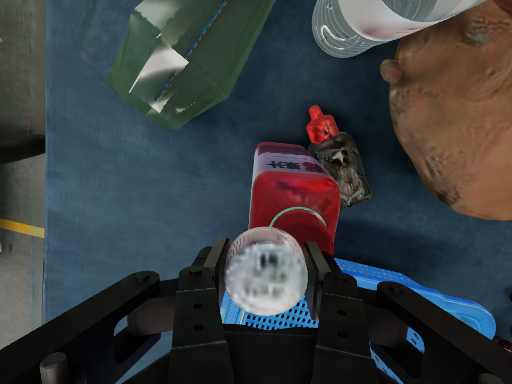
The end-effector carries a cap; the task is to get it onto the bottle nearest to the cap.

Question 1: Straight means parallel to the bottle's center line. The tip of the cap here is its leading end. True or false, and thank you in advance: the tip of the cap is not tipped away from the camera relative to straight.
False
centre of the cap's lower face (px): (265, 262)
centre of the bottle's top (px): (302, 251)
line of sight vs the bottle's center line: 32 deg
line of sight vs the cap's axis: 29 deg
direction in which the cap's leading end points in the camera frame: [0.02, -0.26, 0.97]
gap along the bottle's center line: 5.8 mm
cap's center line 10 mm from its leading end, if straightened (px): (265, 274)
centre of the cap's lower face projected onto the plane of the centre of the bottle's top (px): (264, 256)
